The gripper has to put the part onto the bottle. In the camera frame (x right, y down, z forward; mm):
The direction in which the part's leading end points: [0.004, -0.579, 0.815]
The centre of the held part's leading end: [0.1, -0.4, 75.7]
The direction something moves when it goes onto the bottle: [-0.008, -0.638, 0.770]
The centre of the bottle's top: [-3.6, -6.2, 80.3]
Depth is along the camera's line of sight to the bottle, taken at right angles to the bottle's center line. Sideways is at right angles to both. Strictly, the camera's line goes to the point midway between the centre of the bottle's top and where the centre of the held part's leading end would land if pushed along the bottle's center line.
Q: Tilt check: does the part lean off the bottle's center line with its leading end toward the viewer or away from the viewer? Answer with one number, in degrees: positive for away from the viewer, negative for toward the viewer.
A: 4
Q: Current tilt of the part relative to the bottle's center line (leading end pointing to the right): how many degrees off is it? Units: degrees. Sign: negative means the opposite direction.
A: 1
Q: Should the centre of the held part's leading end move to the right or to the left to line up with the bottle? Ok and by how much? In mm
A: left, 4 mm
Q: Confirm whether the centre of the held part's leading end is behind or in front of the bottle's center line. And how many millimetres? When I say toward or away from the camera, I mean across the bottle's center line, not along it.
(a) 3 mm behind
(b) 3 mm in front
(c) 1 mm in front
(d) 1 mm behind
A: d
